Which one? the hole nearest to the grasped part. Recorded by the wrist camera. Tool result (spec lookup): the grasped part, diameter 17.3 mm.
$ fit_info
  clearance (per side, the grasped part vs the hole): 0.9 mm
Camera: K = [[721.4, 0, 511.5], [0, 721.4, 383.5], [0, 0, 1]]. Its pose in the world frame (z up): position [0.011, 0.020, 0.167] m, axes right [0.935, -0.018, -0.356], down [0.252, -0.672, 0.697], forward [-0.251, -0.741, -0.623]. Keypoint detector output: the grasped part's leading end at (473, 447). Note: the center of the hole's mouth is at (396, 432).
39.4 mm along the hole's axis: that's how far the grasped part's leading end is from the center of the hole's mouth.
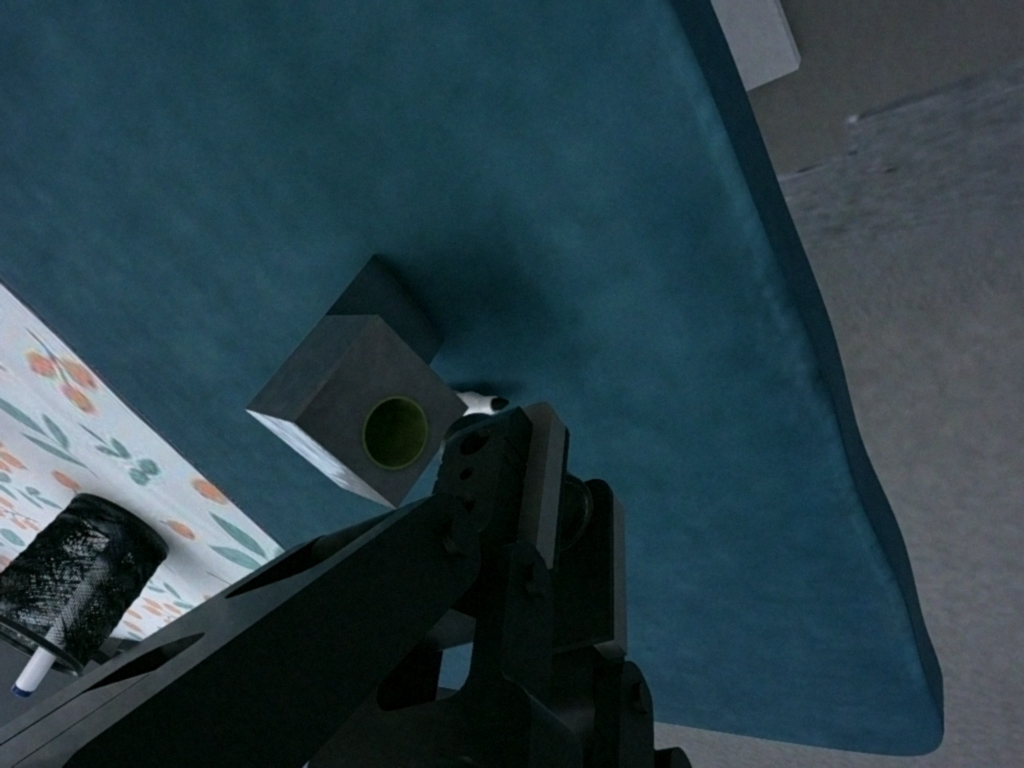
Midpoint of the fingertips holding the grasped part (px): (541, 491)
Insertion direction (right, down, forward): [-0.62, -0.07, 0.78]
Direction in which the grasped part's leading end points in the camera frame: [-0.45, -0.25, 0.86]
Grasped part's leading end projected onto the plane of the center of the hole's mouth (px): (391, 428)
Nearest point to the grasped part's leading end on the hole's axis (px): (478, 452)
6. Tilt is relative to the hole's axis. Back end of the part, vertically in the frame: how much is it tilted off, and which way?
13°, down
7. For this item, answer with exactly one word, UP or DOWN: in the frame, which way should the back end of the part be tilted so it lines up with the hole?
UP
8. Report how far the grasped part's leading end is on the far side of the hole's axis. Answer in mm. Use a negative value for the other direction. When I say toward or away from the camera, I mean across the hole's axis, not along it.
-2
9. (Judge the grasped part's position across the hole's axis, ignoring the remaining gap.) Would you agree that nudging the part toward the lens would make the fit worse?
Yes
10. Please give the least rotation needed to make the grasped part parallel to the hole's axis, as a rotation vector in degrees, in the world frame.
[-8, 12, 0]
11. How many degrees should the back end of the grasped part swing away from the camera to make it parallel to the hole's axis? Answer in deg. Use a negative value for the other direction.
8
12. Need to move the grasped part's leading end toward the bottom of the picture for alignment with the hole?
Yes
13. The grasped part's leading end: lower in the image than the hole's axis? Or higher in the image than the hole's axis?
Higher
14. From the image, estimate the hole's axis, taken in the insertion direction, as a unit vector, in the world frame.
[-0.79, -0.52, -0.32]
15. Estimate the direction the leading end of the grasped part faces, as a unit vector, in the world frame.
[-0.70, -0.46, -0.55]
